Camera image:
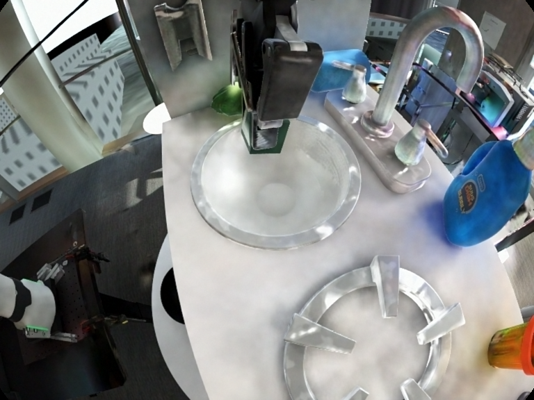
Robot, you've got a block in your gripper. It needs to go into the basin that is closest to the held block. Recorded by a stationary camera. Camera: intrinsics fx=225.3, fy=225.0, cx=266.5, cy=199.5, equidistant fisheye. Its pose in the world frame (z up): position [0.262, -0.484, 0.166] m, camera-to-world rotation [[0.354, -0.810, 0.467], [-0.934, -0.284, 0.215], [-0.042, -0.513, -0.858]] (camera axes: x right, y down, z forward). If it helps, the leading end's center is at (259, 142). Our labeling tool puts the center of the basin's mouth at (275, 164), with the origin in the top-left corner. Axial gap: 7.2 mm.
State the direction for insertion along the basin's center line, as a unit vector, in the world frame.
[0.00, 0.00, -1.00]
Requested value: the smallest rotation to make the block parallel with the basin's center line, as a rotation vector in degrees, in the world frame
[-10, -15, 0]
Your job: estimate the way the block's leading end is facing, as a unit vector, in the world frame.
[-0.25, 0.17, -0.95]
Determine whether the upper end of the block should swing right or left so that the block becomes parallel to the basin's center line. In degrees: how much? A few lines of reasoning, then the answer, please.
Leading end at (259, 142)
10 mm back along its center line: (261, 134)
If it were straight, that would be at (259, 135)
The difference has a component of 2.7 px right
At about 1.05 px/mm, that's 2.7 / 1.05 = 2.6 mm
Its upper end leans asin(2.6 / 10) = 15° that way, so its leading end points left
Answer: 15 deg left
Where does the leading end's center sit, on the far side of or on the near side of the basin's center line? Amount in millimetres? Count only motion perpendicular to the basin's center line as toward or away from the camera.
23.0 mm to the far side
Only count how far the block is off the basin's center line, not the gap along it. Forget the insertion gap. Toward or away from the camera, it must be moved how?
Toward the camera
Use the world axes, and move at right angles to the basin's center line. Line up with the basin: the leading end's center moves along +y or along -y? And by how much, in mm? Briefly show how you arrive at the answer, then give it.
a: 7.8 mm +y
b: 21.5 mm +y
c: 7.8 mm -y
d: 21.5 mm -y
Move right ≈ 13.6 mm, along [0.39, -0.92, 0.00]
Move to the far side ≈ -23.0 mm, along [0.92, 0.39, 0.00]
y: 13.6 × -0.92 + -23.0 × 0.39 = -21.5 mm
Answer: d
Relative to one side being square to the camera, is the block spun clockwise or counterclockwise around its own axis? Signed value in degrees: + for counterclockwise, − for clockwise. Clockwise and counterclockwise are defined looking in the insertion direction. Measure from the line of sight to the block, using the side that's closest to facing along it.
24
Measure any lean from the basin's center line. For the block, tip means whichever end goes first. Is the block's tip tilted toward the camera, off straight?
Yes.
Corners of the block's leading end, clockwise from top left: (240, 132), (268, 132), (280, 154), (249, 154)
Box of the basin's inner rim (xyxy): [201, 117, 349, 235]
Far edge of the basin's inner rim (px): (271, 117)
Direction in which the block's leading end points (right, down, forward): [-0.21, 0.64, 0.74]
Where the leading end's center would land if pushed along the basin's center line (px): (260, 147)
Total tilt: 18 deg
